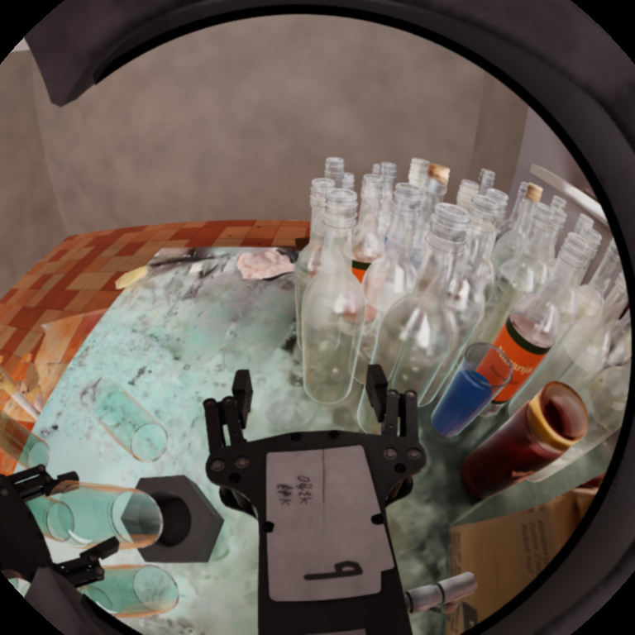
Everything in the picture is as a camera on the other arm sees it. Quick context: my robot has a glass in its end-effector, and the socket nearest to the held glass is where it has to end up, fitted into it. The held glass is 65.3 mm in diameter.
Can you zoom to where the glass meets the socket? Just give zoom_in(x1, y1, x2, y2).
zoom_in(70, 420, 270, 620)
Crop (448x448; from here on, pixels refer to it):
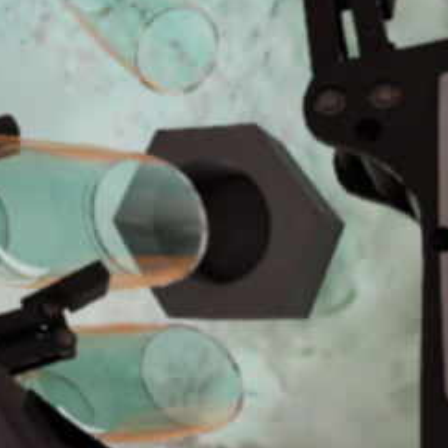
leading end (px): (147, 219)
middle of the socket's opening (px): (209, 220)
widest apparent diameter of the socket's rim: 127 px
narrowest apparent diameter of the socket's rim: 116 px
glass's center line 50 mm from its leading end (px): (92, 217)
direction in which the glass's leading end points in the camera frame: [-0.12, 0.61, 0.78]
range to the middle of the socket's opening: 34.7 cm
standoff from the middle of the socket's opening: 24.8 mm
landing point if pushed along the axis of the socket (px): (172, 228)
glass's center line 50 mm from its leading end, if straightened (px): (86, 195)

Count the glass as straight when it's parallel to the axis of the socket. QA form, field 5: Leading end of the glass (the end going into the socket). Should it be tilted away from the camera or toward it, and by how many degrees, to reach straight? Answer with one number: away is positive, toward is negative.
-6°

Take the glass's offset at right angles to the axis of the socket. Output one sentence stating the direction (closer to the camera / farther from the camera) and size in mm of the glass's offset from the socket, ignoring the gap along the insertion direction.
The glass is 19.4 mm farther from the camera.

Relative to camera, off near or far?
Far

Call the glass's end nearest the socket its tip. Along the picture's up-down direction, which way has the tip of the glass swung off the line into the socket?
Upward

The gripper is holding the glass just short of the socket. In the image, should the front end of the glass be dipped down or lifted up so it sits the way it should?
down
